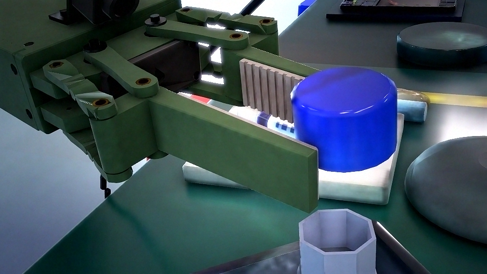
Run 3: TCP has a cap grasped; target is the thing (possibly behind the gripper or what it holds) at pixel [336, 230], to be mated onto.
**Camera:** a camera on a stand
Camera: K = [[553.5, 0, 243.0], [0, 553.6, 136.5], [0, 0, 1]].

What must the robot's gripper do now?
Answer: Swing the cap's top 2.7° to the right and 5.3° further from the camera, pivoting on its leading end. Move the cap 3.5 mm to the left and 5.7 mm nearer to the camera. Then guide it straight on.
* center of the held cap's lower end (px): (345, 143)
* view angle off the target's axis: 53.0°
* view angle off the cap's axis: 56.5°
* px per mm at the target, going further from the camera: 1.7
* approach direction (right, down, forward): [0.08, 0.89, 0.46]
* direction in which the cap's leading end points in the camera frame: [0.14, 0.84, 0.53]
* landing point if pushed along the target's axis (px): (345, 221)
